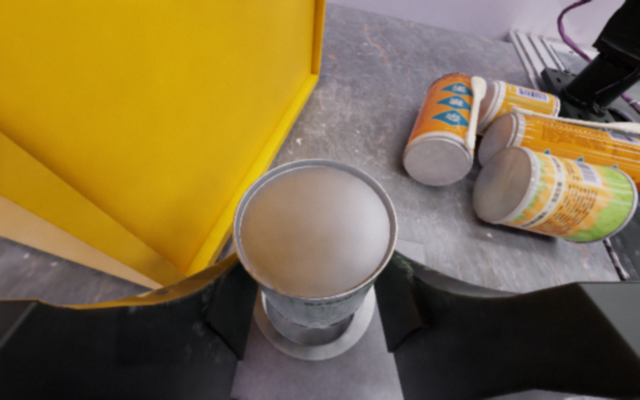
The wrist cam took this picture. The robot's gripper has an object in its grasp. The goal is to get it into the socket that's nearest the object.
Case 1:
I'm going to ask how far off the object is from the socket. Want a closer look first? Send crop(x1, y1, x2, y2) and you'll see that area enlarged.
crop(200, 160, 410, 370)
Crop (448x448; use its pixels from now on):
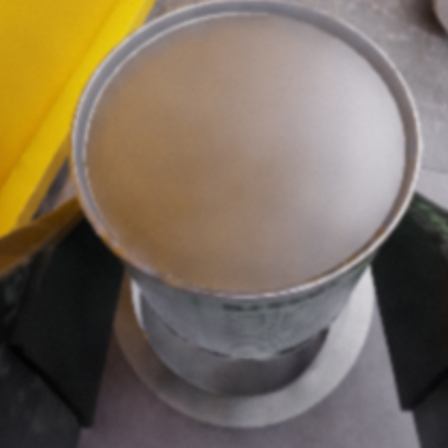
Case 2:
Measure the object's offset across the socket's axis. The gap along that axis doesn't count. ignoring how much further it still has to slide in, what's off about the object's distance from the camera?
it's too far
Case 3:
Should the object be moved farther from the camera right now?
No
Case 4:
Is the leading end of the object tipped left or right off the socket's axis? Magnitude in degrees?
Right, 6°
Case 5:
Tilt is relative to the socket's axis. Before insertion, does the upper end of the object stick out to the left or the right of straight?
left
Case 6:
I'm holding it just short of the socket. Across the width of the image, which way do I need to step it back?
To the right.
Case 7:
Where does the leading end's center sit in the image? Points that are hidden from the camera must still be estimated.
(248, 235)
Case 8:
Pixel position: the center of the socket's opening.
(244, 267)
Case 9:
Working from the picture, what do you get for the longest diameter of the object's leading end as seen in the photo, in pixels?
225 px
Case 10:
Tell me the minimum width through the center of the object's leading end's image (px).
220 px
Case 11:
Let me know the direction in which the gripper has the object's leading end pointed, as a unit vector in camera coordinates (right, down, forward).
[-0.01, 0.60, 0.80]
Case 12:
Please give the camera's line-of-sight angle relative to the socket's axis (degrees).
15°
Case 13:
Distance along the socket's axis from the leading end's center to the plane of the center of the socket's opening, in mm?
Hard to tell when looking along the axis: about 14 to 32 mm. A side view would settle it.
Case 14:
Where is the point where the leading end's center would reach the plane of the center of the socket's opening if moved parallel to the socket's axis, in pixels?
(243, 253)
